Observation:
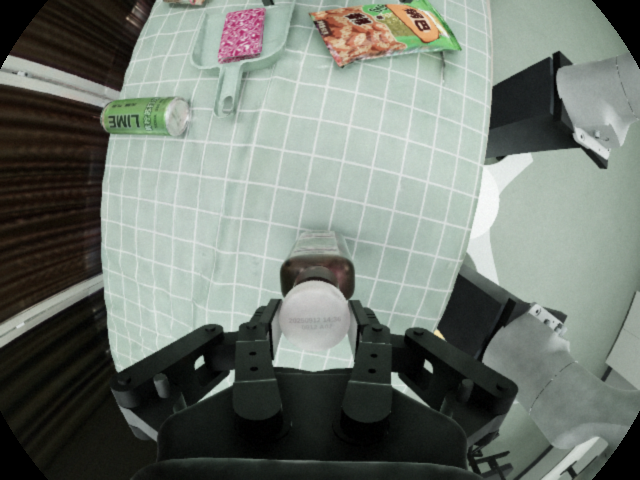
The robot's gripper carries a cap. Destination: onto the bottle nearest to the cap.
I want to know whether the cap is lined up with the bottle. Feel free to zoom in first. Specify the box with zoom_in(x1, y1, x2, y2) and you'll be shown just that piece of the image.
zoom_in(270, 270, 380, 380)
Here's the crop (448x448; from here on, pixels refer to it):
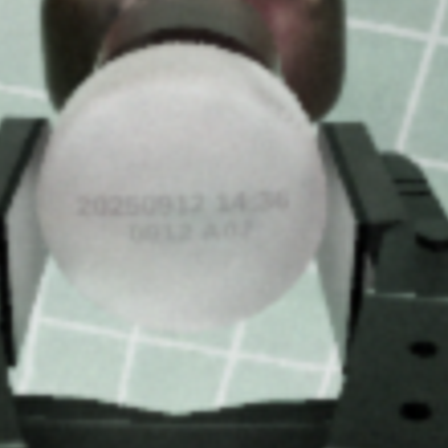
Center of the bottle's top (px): [185, 121]
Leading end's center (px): [182, 171]
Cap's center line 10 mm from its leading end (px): [182, 198]
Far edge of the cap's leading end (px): [172, 288]
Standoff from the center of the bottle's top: 17.4 mm
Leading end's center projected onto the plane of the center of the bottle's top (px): [187, 123]
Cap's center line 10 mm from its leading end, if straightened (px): [180, 204]
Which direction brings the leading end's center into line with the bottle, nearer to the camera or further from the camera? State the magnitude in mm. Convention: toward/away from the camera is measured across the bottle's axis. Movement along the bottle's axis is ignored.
0.3 mm nearer
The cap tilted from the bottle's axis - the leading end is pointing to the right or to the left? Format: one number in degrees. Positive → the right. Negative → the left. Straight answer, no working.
-1.5
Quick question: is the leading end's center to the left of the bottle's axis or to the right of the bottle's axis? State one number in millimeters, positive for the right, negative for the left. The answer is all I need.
0.4
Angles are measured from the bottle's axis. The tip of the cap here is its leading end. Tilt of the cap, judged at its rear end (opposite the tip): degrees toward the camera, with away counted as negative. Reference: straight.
5.4°
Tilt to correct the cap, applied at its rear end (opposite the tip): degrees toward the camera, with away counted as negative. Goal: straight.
-5.4°
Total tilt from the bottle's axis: 5.6 deg
